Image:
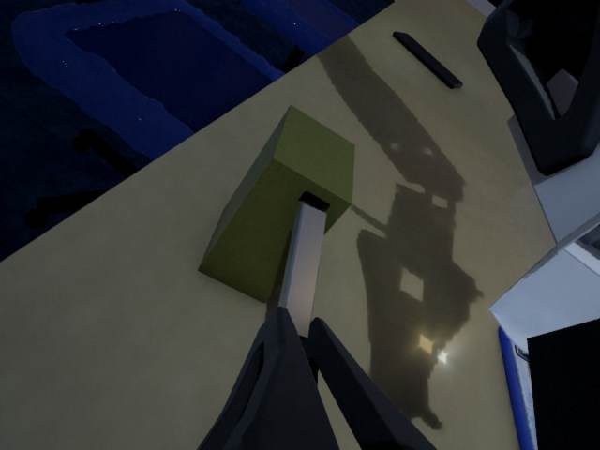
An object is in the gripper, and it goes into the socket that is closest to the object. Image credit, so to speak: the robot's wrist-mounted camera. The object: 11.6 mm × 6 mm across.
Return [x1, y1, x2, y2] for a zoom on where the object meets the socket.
[240, 160, 410, 330]
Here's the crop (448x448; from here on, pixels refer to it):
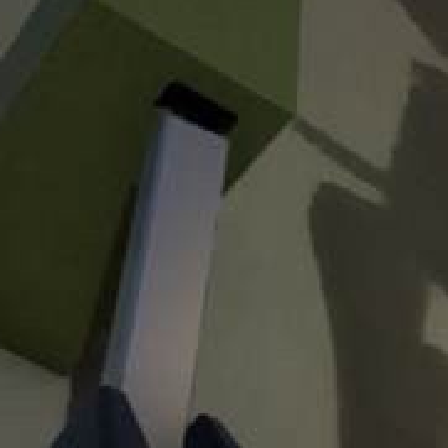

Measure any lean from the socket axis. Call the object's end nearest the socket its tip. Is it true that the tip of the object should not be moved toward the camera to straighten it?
Yes

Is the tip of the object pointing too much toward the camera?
Yes
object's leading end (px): [190, 135]
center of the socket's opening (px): [195, 113]
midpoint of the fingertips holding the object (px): [135, 431]
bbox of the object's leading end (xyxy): [149, 113, 231, 156]
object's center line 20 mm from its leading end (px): [171, 246]
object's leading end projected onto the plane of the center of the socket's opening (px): [194, 111]
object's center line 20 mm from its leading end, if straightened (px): [177, 217]
